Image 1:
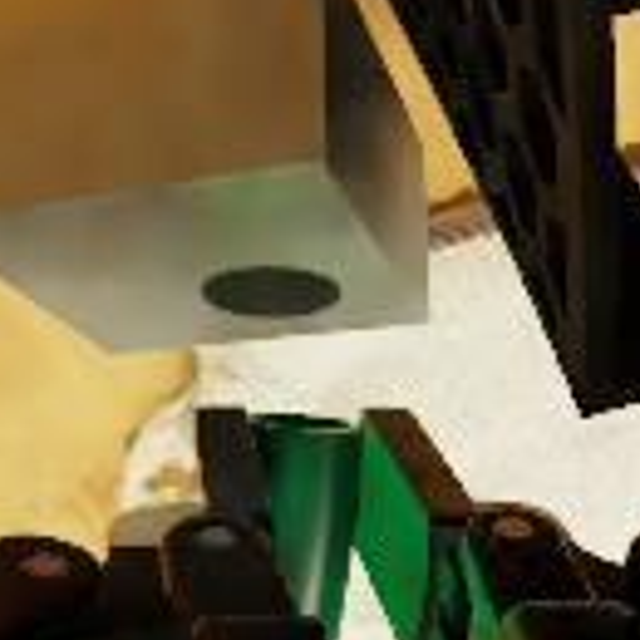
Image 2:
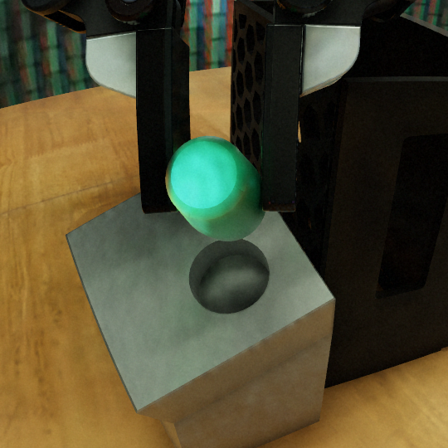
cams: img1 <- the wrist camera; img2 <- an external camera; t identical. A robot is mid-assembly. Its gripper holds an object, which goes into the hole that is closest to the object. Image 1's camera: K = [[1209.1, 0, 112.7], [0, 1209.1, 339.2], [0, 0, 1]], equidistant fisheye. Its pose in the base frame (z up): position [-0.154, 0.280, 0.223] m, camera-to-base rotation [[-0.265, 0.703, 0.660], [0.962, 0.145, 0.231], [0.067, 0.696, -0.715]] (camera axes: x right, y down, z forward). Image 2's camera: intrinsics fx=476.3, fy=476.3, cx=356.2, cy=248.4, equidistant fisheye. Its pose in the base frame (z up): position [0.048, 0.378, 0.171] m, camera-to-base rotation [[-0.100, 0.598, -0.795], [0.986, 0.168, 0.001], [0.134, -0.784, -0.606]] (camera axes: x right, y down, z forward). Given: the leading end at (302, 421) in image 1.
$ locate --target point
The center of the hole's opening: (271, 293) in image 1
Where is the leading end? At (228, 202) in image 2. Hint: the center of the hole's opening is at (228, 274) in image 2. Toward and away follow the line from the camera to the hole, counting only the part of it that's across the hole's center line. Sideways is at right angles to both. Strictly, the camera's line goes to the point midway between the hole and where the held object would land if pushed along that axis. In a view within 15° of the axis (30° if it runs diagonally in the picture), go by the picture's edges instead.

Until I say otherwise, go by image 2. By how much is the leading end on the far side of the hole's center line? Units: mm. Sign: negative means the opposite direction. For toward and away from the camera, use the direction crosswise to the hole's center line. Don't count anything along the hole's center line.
+6.7
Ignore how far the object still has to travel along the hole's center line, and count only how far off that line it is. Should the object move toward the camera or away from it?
toward
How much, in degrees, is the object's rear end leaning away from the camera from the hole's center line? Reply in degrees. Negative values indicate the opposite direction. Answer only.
-22.3
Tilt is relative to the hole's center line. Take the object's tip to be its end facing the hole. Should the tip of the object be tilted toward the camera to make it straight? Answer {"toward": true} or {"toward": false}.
{"toward": true}
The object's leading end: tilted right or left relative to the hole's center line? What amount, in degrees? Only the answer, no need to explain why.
Right, 8.1°
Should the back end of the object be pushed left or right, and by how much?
Right, 8.1°
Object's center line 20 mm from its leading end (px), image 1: (290, 557)
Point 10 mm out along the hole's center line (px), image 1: (270, 354)
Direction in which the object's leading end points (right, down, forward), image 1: [0.07, -0.99, -0.08]
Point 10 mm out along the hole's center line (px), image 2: (221, 259)
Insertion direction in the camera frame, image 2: [-0.07, 0.42, 0.91]
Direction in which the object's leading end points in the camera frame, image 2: [-0.10, 0.02, 0.99]
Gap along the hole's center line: 22.7 mm
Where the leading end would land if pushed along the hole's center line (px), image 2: (242, 244)
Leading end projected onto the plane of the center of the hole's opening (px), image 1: (304, 274)
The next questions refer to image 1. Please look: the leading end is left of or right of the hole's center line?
Right
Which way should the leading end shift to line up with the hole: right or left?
Left
